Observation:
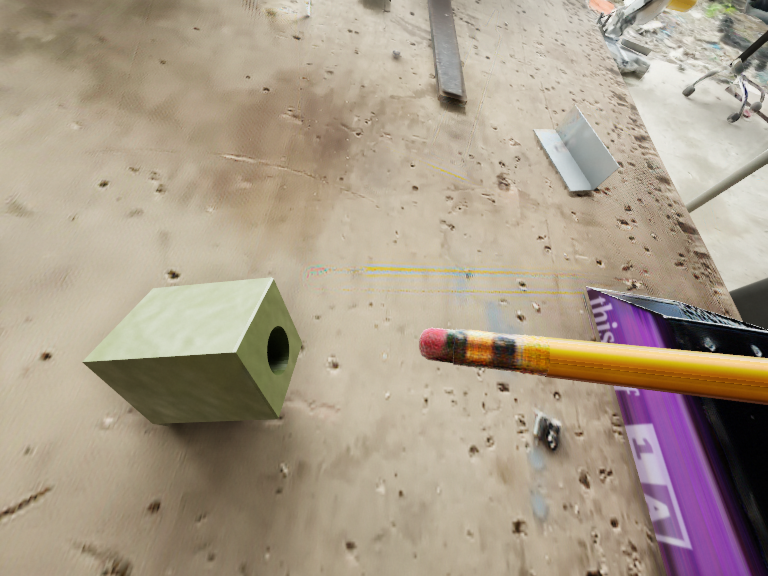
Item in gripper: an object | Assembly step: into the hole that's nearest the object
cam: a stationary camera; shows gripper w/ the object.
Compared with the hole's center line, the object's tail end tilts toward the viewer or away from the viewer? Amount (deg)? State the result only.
Toward, 7°

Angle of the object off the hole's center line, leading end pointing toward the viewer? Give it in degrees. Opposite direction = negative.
-7

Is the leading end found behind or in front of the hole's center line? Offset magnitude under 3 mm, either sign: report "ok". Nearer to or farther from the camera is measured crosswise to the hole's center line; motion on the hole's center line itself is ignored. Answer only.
ok

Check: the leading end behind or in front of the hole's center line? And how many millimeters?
0 mm

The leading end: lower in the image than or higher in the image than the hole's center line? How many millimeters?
0 mm

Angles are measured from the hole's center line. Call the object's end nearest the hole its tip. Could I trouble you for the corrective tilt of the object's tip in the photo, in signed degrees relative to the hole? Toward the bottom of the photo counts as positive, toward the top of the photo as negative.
+10°

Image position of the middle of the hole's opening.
[279, 350]

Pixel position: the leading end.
[419, 342]

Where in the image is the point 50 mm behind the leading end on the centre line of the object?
[687, 372]

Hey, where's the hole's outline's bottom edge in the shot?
[279, 375]

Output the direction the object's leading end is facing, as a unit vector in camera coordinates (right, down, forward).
[-0.96, -0.06, 0.26]

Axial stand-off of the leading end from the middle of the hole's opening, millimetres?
34 mm

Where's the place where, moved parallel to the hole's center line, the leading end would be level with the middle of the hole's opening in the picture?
[278, 351]
